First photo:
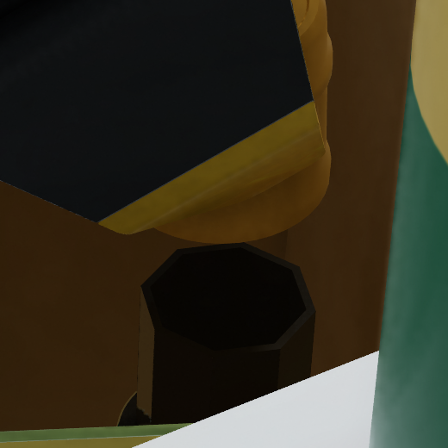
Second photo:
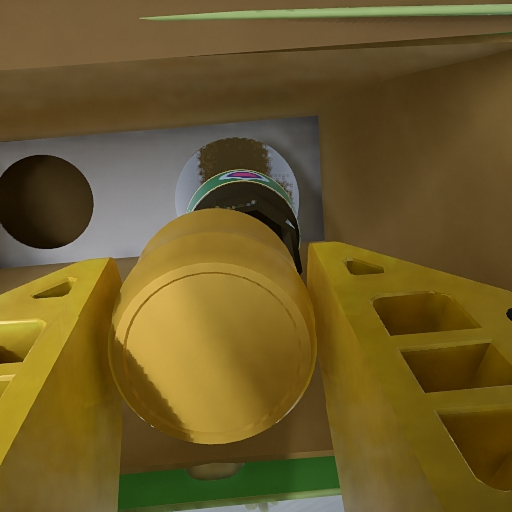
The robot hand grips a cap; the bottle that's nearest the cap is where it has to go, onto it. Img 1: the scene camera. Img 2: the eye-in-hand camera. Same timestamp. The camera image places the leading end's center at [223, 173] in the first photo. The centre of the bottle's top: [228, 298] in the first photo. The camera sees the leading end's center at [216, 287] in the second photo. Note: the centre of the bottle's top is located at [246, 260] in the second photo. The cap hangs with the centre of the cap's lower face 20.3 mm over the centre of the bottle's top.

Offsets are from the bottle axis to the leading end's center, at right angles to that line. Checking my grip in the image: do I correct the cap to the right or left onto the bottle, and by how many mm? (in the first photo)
Right, 2 mm
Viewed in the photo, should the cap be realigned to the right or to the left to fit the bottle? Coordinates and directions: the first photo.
Right
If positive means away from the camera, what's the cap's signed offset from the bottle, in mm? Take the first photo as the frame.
+7 mm
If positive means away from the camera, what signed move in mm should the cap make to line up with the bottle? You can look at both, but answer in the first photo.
-7 mm
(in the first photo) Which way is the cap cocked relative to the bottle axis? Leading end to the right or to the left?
right
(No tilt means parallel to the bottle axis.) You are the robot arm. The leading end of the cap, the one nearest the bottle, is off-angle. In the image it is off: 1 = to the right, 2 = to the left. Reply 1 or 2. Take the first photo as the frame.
1
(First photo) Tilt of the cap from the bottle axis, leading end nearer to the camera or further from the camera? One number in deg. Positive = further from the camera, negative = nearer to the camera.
1
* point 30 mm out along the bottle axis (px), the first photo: [236, 153]
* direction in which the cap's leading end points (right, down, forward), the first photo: [0.06, 0.74, 0.68]
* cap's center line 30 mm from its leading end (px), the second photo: [213, 346]
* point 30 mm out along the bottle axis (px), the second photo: [250, 292]
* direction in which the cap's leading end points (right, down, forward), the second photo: [-0.05, -0.25, 0.97]
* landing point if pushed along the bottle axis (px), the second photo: [218, 266]
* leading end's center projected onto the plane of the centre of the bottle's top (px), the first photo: [217, 269]
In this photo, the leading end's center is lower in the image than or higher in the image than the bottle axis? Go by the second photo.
lower
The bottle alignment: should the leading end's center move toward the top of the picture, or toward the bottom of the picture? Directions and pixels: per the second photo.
up
